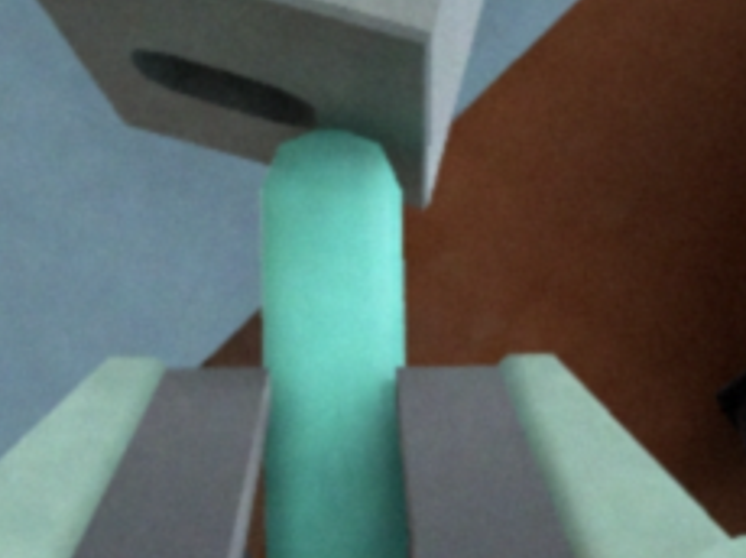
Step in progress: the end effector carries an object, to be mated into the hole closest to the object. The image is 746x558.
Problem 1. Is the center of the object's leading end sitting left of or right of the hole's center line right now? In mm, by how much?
Right, 8.1 mm
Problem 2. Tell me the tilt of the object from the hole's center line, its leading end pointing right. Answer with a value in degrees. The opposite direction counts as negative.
-15.8
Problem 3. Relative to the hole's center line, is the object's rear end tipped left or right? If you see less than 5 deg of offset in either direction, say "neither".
Right
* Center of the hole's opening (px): (225, 90)
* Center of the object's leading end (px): (330, 134)
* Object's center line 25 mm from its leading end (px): (335, 477)
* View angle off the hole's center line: 75.3 deg
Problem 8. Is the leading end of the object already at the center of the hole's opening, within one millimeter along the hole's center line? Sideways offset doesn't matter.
Yes
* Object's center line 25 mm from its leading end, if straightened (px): (244, 465)
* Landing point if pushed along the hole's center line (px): (333, 121)
